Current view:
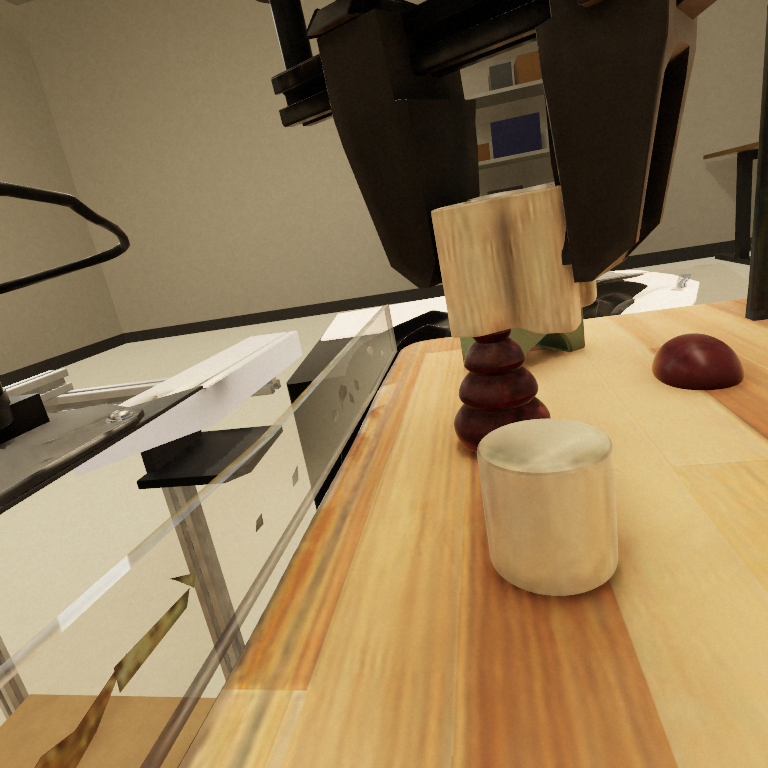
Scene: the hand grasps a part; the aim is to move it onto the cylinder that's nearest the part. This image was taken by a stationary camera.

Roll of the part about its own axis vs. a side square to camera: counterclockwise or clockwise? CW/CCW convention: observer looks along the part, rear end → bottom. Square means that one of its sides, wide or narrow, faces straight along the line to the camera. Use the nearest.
clockwise
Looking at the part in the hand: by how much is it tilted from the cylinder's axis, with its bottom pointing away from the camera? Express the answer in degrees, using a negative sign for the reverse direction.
3
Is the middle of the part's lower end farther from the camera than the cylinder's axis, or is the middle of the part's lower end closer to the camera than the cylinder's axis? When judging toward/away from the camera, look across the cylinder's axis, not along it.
closer
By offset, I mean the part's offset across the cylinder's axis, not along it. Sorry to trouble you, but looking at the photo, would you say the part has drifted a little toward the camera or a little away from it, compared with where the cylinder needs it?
toward
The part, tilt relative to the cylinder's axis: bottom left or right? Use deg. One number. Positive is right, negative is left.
1
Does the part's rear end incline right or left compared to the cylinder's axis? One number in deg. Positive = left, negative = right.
1
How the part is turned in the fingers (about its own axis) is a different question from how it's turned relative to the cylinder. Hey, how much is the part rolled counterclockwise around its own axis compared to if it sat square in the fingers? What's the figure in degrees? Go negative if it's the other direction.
7
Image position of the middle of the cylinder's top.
(541, 442)
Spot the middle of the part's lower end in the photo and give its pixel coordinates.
(526, 316)
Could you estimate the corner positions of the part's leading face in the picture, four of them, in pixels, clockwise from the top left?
(448, 338), (490, 304), (598, 296), (575, 332)
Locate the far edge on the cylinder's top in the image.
(539, 417)
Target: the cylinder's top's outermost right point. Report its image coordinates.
(612, 438)
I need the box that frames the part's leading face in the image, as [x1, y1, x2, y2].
[448, 296, 598, 338]
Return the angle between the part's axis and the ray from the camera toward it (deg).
75
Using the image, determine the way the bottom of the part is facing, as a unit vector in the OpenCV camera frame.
[0.20, 0.92, 0.33]
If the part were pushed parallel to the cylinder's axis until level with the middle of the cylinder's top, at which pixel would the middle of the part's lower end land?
(538, 444)
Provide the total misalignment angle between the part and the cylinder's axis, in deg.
3
